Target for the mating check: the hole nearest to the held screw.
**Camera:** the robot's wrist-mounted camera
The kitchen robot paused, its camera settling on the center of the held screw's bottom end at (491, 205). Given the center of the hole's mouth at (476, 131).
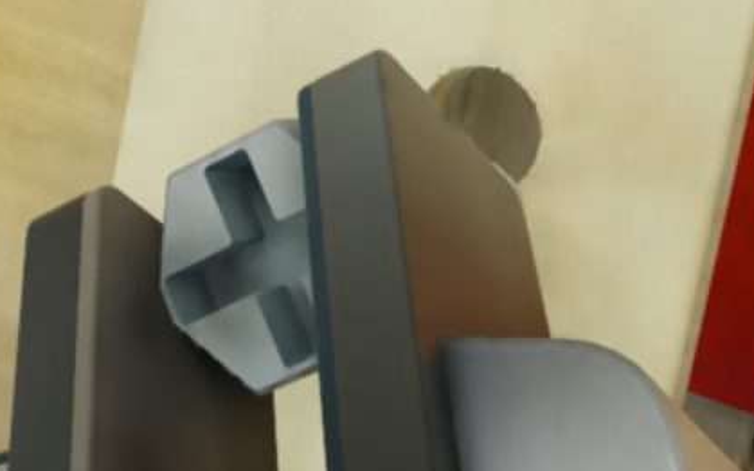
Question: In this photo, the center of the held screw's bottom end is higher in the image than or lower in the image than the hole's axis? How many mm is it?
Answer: lower, 7.9 mm
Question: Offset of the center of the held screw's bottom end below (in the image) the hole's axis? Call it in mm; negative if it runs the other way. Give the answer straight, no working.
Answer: 7.9
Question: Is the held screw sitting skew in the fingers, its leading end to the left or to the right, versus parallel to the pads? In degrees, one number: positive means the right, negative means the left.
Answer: 1
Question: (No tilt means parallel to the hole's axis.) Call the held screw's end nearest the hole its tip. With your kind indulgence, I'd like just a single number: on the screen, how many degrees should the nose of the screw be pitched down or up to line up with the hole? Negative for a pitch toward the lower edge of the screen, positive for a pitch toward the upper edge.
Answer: +3°
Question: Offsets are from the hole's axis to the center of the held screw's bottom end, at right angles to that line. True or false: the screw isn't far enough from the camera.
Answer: True
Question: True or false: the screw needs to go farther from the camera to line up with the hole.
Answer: True
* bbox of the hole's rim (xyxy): [413, 65, 539, 197]
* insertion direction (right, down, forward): [0.32, -0.03, 0.95]
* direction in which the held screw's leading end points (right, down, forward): [0.33, 0.03, 0.94]
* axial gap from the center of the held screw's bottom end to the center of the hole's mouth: 7.7 mm
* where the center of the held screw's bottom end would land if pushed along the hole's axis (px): (513, 196)
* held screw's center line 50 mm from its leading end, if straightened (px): (279, 291)
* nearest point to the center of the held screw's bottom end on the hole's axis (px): (452, 137)
